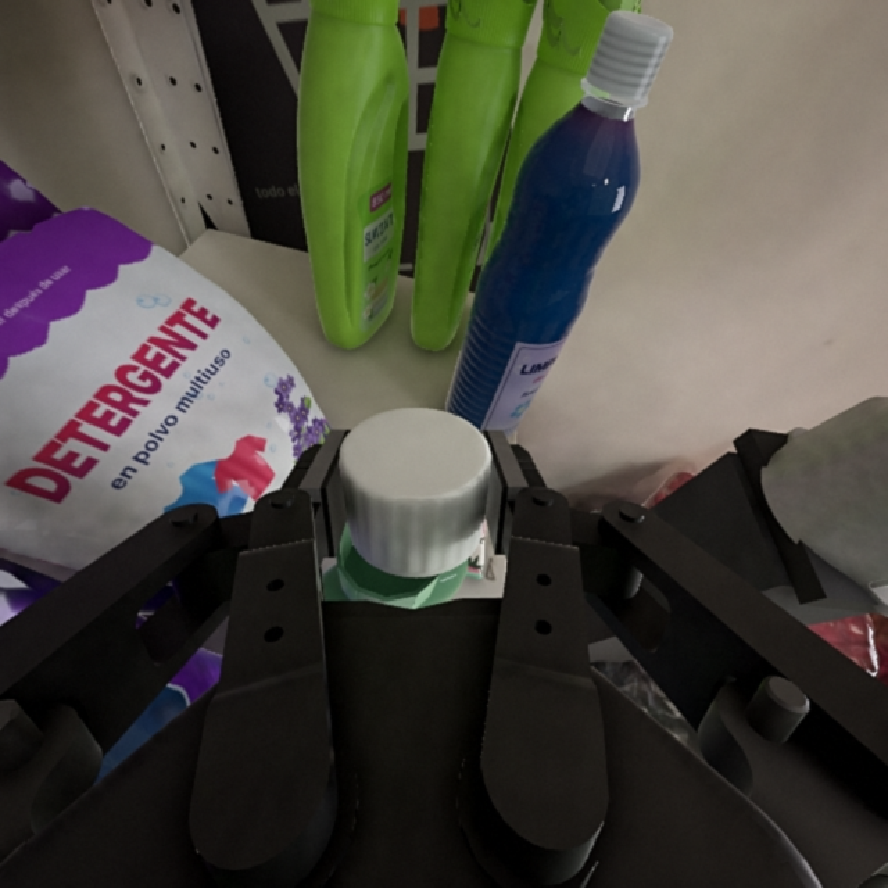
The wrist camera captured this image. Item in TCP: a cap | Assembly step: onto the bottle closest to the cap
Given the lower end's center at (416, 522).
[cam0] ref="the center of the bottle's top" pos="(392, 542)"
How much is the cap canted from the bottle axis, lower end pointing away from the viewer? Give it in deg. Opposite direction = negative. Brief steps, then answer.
Lower end at (416, 522)
30 mm back along its center line: (416, 453)
If it were straight, that would be at (427, 478)
The difference has a component of 25.3 px away from the viewer
At about 3.13 px/mm, that's 25.3 / 3.13 = 8.1 mm
Its upper end leans asin(8.1 / 30) = 16° that way, so its lower end points toward the viewer
=> -16

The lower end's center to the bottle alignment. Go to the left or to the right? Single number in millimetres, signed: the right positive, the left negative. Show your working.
Lower end at (416, 522), bottle at (392, 542)
Gap along the axis ≈ 6.2 mm
Pushed straight on, it lands at (415, 529)
Its miss has a component of 20.4 px to the right
Scale that way ≈ 2.97 px/mm
Offset = 20.4 / 2.97 = 6.9 mm
=> -6.9

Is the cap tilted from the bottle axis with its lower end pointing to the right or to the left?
right

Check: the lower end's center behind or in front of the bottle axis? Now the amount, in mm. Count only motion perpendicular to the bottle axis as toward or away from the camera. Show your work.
Lower end at (416, 522), bottle at (392, 542)
Gap along the axis ≈ 6.2 mm
Pushed straight on, it lands at (415, 529)
Its miss has a component of 16.4 px away from the viewer
Scale that way ≈ 2.85 px/mm
Offset = 16.4 / 2.85 = 5.8 mm
=> 5.8 mm behind
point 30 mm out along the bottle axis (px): (396, 503)
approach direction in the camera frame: [-0.15, 0.55, 0.82]
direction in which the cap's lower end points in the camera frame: [-0.04, 0.77, 0.64]
